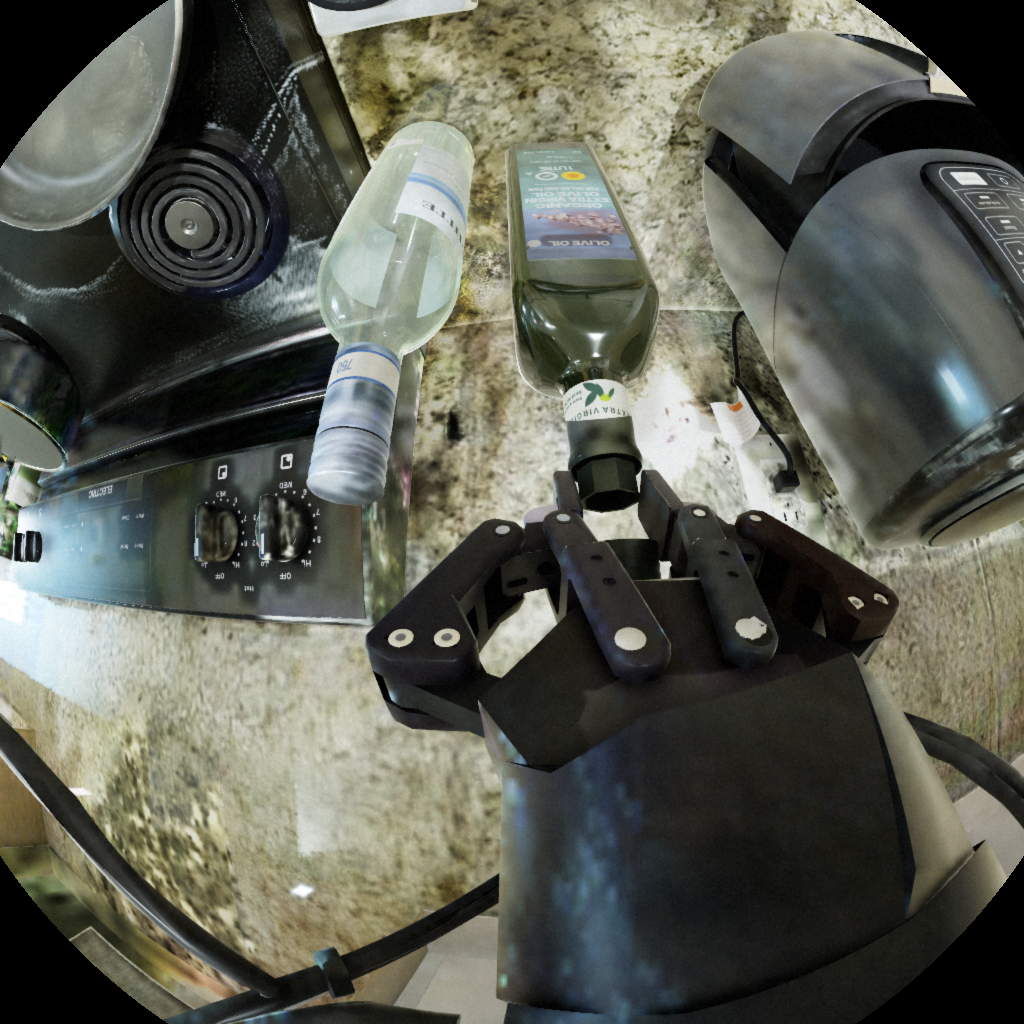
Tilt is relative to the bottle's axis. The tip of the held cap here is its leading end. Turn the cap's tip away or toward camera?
away

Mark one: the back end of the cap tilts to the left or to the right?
left

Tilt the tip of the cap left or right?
Left

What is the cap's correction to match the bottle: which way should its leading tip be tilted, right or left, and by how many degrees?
Left, 2 degrees

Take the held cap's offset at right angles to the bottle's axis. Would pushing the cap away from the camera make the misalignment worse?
No

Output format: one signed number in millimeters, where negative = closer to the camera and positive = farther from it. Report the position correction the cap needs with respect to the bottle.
11.9
